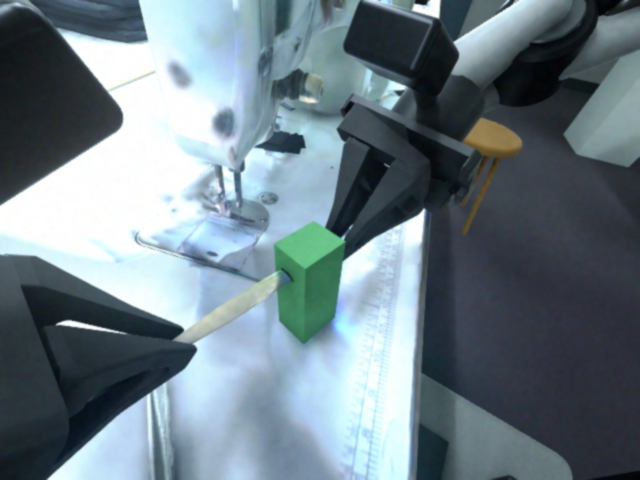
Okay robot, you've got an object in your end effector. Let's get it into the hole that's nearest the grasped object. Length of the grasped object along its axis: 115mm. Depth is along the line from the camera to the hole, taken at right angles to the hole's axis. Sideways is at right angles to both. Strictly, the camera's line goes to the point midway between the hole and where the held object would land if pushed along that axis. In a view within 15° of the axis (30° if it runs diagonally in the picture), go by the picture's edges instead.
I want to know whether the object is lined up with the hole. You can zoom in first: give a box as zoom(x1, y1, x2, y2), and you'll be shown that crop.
zoom(220, 240, 320, 340)
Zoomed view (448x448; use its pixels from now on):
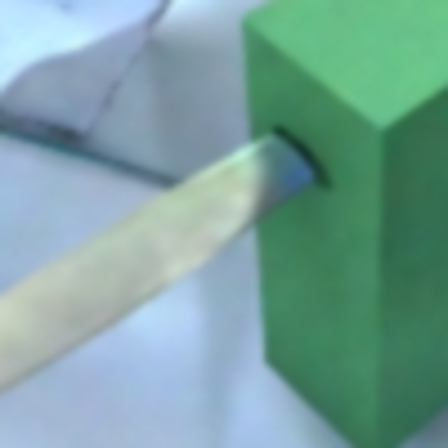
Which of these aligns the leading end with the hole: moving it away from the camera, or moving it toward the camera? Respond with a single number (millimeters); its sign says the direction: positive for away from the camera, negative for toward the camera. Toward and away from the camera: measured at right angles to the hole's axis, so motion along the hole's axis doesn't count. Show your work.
Leading end at (292, 156), hole at (302, 158)
Gap along the axis ≈ 2.7 mm
Pushed straight in, it lands at (306, 146)
Its miss has a component of 9.4 px toward the camera
Scale that way ≈ 2.99 px/mm
Offset = 9.4 / 2.99 = 3.1 mm
Final answer: 3.1
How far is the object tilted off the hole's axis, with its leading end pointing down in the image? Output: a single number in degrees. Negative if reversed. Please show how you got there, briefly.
Leading end at (292, 156)
30 mm back along its center line: (115, 271)
If it were straight, that would be at (116, 272)
The difference has a component of 1.2 px up in the image
At about 7.66 px/mm, that's 1.2 / 7.66 = 0.2 mm
Its rear end leans asin(0.2 / 30) = 0° that way
Final answer: 0
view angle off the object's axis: 65 degrees
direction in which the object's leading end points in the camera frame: [0.71, -0.44, 0.55]
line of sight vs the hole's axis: 65 degrees
